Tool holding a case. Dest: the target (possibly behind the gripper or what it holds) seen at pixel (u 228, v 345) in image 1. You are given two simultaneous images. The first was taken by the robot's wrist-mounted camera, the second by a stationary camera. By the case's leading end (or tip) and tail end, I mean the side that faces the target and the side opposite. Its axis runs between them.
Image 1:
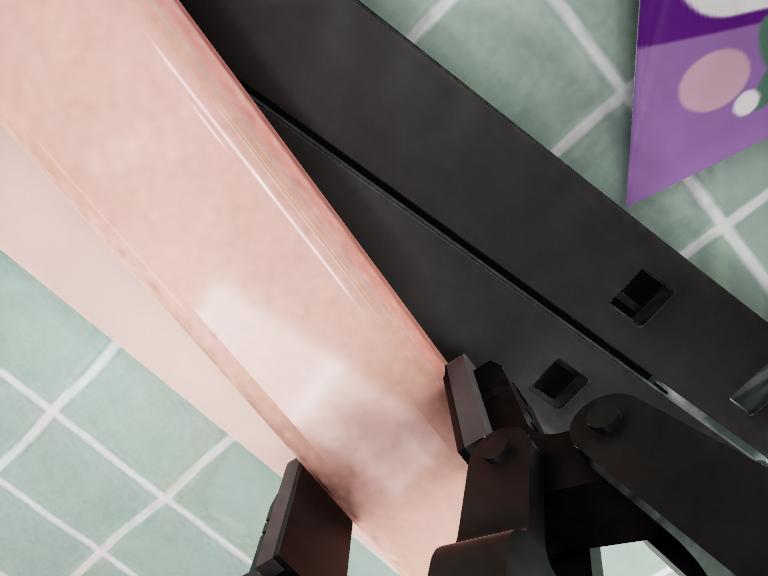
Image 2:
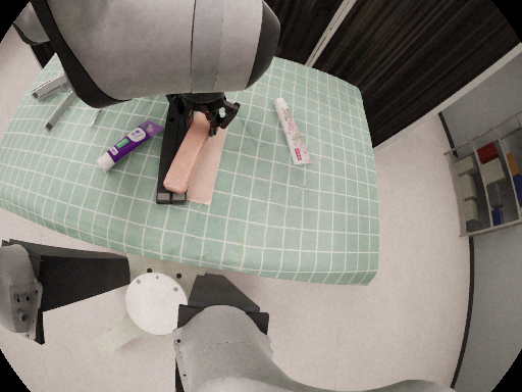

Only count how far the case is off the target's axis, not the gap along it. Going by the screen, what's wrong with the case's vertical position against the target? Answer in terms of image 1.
It's high
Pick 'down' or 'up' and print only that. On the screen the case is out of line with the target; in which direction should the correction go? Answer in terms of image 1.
down
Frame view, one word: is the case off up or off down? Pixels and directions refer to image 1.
up
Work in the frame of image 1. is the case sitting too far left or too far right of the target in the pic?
too far right
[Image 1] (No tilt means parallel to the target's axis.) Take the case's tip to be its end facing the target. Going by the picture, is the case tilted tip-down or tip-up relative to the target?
tip-down
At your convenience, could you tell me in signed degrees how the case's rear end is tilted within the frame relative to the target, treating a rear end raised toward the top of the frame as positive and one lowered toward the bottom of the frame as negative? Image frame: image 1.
+2°
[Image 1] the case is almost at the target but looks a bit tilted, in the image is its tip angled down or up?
its tip is angled down.
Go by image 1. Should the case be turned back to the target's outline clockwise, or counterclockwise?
counterclockwise
